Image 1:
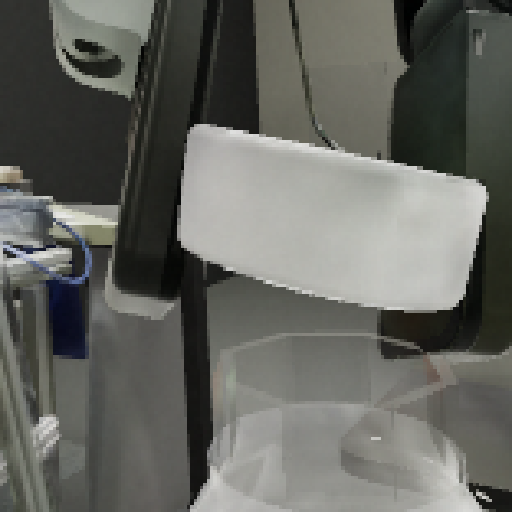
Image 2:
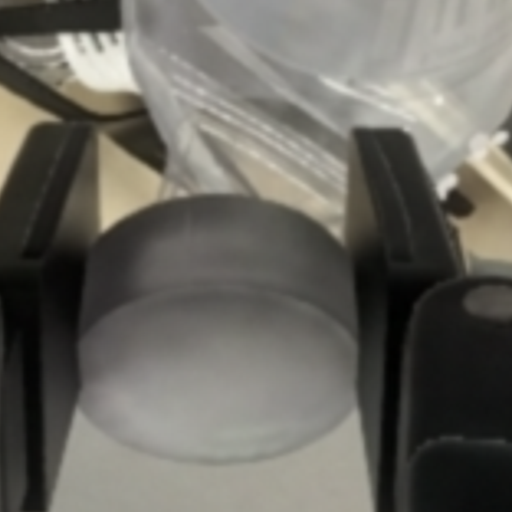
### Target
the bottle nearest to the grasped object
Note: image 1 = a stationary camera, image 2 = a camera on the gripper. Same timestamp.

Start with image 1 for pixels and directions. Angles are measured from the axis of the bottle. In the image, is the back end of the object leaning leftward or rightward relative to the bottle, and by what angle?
Rightward, 15°
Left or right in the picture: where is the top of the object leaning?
Right
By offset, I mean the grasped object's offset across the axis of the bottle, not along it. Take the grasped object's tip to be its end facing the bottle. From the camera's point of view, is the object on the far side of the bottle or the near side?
The far side
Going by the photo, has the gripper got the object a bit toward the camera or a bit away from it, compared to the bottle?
A bit away from the camera, 1.5 mm.
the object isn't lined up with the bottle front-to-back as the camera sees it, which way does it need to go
forward, toward the camera
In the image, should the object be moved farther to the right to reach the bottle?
Yes
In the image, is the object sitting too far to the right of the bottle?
No
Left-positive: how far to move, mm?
-1.5 mm
